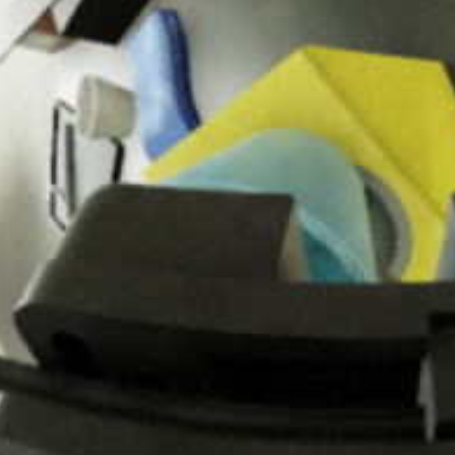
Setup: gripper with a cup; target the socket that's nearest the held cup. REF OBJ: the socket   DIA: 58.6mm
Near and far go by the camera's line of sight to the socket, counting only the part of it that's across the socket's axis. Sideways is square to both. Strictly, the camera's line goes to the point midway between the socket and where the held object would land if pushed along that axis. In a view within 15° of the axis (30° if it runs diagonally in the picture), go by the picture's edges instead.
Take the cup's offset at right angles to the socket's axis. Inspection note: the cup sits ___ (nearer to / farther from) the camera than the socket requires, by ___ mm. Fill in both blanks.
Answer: Nearer to, 14.4 mm

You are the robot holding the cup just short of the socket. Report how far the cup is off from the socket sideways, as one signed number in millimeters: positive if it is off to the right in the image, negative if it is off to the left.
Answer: -16.4 mm

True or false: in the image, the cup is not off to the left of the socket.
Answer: False

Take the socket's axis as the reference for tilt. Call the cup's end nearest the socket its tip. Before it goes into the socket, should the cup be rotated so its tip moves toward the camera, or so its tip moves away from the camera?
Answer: It should be rotated so its tip moves away from the camera.
